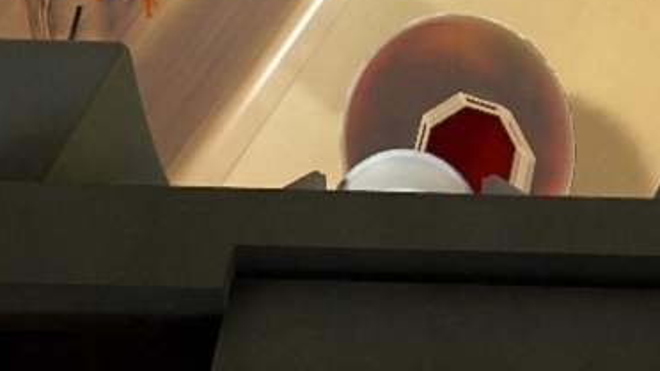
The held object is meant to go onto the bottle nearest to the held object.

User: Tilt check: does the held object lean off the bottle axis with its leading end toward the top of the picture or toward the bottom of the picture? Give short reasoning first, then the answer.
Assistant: Leading end at (403, 238)
10 mm back along its center line: (402, 260)
If it were straight, that would be at (402, 250)
The difference has a component of 9.5 px toward the bottom of the picture
At about 6.52 px/mm, that's 9.5 / 6.52 = 1.5 mm
Its back end leans asin(1.5 / 10) = 9° that way, so its leading end points toward the top of the picture
Answer: up

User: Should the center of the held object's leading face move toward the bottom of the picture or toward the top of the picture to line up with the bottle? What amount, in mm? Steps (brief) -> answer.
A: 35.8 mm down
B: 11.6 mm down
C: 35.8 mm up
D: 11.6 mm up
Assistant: Leading end at (403, 238), bottle at (473, 166)
Gap along the axis ≈ 5.7 mm
Pushed straight on, it lands at (403, 231)
Its miss has a component of 65.7 px toward the bottom of the picture
Scale that way ≈ 5.66 px/mm
Offset = 65.7 / 5.66 = 11.6 mm
Answer: D
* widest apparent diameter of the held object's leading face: 186 px
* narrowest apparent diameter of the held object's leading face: 162 px
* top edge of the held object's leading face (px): (403, 147)
